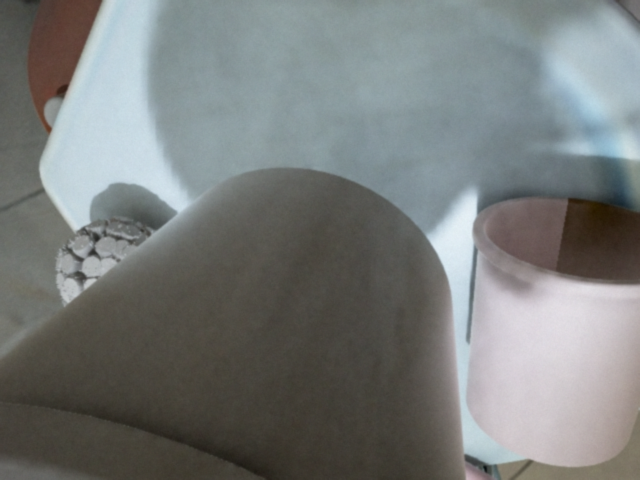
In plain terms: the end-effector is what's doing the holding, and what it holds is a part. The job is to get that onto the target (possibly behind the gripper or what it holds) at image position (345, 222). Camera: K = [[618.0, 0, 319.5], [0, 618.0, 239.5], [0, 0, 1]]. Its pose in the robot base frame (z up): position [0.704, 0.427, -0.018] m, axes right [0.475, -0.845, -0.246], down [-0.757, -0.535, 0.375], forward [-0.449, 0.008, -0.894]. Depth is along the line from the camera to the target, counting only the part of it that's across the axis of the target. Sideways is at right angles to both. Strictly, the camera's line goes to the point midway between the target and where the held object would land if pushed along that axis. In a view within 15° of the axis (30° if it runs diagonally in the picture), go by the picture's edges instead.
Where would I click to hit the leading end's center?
[304, 299]

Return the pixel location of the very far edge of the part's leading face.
[252, 385]

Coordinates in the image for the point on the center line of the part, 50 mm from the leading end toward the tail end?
[273, 372]

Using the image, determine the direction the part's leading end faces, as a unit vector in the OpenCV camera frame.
[0.23, -0.51, 0.83]

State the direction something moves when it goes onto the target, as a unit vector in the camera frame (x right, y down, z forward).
[0.25, -0.38, 0.89]

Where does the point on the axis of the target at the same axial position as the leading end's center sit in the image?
[292, 310]

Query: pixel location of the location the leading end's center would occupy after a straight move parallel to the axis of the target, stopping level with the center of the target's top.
[354, 213]

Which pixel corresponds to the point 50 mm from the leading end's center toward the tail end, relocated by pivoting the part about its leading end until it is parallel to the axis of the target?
[270, 358]

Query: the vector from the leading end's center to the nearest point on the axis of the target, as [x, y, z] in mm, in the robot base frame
[-8.5, 2.1, 0.0]

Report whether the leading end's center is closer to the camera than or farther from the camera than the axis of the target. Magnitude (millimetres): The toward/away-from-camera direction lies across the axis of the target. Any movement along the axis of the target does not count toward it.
closer, 8 mm

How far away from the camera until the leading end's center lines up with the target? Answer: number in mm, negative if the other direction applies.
+8

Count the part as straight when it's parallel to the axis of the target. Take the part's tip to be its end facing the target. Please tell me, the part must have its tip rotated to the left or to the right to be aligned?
To the right.

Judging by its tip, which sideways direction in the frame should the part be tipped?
Right

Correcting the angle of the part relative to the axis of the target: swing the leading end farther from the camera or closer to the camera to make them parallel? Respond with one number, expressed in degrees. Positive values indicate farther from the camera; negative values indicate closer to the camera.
+7.1

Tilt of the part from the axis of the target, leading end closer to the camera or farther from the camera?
closer

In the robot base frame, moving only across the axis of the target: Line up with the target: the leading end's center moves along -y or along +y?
+y

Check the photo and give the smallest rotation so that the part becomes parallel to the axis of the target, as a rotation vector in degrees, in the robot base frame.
[-5, 7, 0]

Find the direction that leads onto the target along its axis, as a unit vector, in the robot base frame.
[0.00, 0.00, -1.00]
